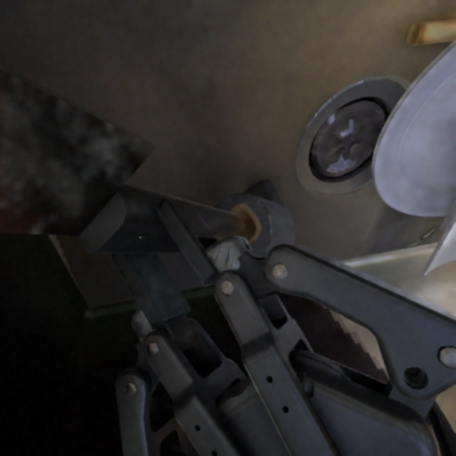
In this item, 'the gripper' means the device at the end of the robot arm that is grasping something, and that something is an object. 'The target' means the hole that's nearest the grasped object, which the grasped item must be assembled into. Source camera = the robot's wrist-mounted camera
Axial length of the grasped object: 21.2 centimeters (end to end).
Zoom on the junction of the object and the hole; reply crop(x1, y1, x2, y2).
crop(180, 160, 290, 270)
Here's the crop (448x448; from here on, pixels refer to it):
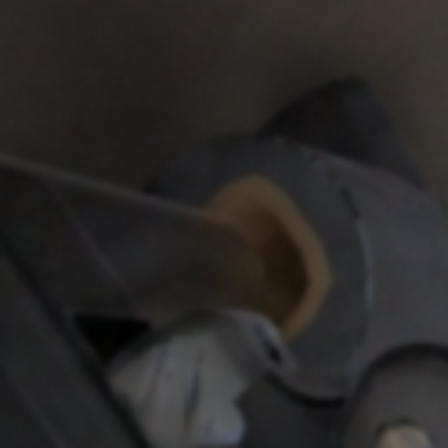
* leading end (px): x=196, y=294
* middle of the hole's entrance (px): x=229, y=287
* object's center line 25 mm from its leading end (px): x=130, y=287
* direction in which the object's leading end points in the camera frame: [0.41, 0.06, 0.91]
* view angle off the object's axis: 24°
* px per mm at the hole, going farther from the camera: 4.9
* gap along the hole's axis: 4 mm
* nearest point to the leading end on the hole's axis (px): x=218, y=286
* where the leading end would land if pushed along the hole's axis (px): x=208, y=295
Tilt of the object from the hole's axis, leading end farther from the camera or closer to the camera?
farther
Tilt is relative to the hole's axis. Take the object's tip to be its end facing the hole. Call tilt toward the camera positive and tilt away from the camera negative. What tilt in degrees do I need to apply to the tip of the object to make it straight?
+9°
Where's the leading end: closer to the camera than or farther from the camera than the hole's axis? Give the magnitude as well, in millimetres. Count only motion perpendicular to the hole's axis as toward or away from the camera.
farther, 4 mm
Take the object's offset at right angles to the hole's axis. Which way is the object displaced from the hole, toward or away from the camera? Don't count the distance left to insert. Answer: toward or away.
away
